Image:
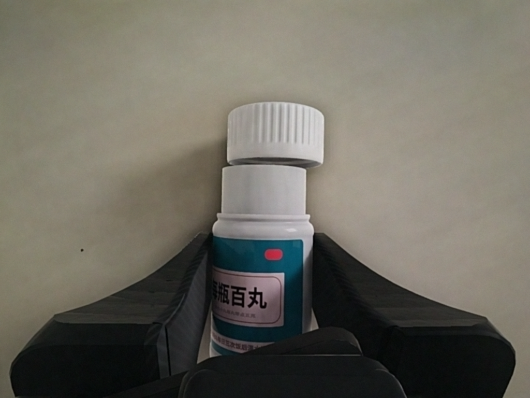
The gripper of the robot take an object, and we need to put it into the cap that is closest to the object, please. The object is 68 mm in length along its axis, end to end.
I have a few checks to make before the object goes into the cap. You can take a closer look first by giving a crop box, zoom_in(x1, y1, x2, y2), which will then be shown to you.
zoom_in(180, 140, 430, 390)
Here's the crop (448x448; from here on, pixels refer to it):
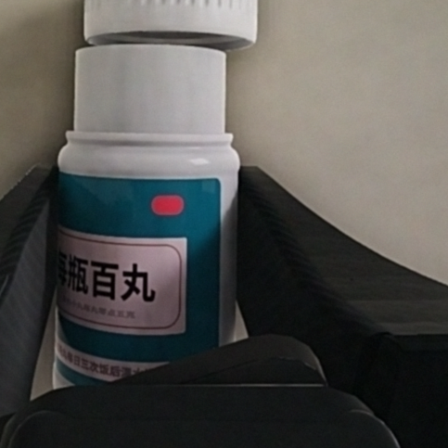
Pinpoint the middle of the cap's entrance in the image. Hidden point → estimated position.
[169, 42]
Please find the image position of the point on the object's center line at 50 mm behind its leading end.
[146, 300]
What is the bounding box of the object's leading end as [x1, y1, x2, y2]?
[76, 44, 225, 62]
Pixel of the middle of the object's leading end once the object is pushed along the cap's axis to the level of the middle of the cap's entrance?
[151, 41]
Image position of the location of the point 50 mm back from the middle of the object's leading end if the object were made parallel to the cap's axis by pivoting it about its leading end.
[145, 300]
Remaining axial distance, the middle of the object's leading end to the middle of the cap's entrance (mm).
2.7 mm
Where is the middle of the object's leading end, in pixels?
[150, 54]
